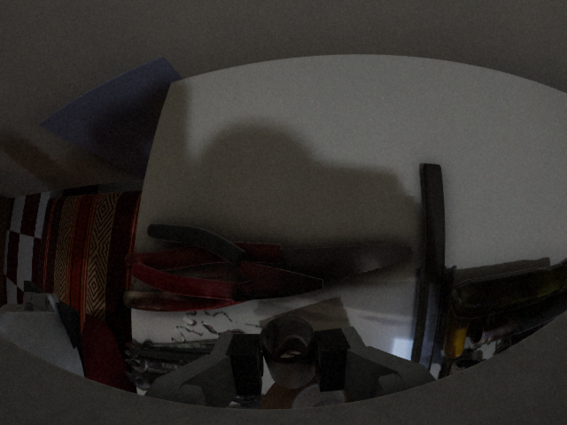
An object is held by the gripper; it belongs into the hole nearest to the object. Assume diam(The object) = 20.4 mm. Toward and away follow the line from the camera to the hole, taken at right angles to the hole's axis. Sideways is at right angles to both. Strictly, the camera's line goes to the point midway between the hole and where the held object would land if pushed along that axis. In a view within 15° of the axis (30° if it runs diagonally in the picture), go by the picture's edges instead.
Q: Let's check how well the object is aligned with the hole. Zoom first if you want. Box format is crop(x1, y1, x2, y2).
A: crop(240, 285, 380, 425)
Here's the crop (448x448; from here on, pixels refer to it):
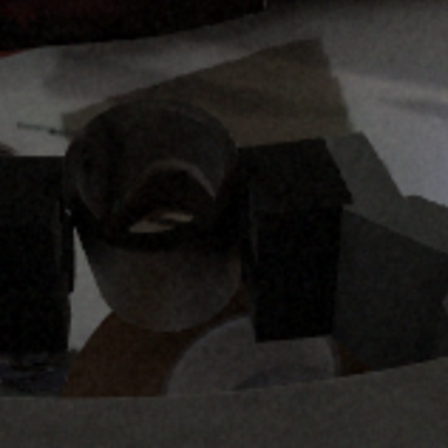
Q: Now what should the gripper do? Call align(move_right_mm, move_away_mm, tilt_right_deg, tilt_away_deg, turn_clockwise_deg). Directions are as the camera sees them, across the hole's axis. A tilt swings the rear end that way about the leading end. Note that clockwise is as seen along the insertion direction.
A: align(0.2, -13.7, -9, 20, 0)
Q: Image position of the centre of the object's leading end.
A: (168, 266)
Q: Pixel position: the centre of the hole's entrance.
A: (248, 382)
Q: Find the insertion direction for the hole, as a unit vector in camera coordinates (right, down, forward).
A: [0.38, 0.90, 0.21]
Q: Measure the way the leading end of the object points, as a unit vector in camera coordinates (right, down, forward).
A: [0.11, 0.88, 0.47]
